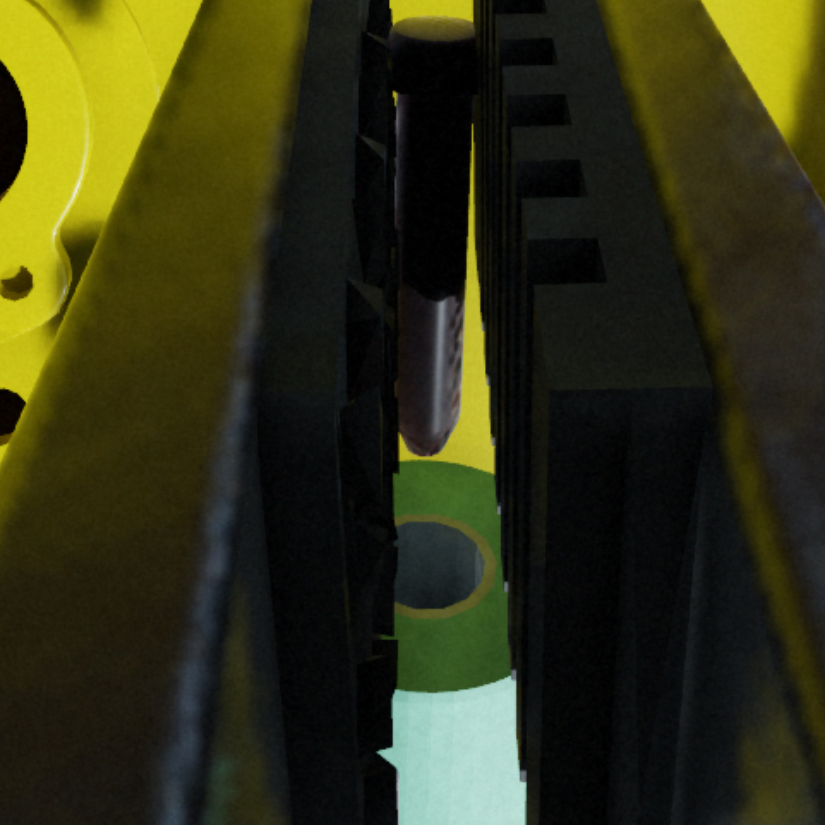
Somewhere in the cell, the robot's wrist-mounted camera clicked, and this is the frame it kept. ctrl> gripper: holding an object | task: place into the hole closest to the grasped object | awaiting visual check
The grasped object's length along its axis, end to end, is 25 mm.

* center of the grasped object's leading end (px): x=424, y=446
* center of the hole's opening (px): x=425, y=563
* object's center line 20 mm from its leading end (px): x=435, y=107
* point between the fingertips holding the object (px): x=440, y=57
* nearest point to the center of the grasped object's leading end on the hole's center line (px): x=431, y=374
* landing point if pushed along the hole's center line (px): x=417, y=646
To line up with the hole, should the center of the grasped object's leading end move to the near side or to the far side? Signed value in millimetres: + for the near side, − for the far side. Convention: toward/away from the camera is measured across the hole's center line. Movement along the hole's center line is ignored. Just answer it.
-6.7
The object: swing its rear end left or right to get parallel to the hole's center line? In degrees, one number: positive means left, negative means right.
0
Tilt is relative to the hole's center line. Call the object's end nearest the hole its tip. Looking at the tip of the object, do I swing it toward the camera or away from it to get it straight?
Away
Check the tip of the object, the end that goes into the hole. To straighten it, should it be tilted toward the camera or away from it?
Away from it
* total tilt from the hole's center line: 6°
